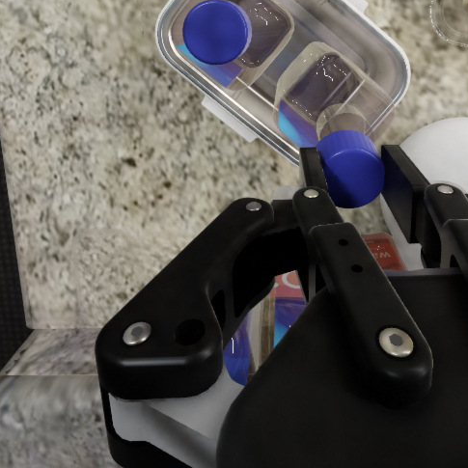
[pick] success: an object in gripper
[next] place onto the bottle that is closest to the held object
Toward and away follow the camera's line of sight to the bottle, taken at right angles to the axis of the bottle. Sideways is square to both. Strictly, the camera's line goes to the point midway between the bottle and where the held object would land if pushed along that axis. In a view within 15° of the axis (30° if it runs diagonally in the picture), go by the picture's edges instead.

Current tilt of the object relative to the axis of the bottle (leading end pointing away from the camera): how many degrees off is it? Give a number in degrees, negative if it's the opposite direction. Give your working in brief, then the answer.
If it were straight, the object would be seen about 22° from end-on
It's seen about 32° from end-on
Its back end leans 32 - 22 = 10° farther from the camera, so its leading end points closer to the camera
Final answer: -10
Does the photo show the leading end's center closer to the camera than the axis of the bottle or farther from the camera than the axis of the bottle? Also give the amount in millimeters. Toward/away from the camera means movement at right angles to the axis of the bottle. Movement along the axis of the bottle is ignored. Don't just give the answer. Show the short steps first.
Leading end at [344, 159], bottle at [346, 139]
Gap along the axis ≈ 4.6 mm
Pushed straight on, it lands at [343, 156]
Its miss has a component of 14.2 px farther from the camera
Scale that way ≈ 2.04 px/mm
Offset = 14.2 / 2.04 = 7.0 mm
Final answer: 7.0 mm farther
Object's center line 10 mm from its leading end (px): [348, 171]
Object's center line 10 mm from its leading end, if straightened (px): [347, 168]
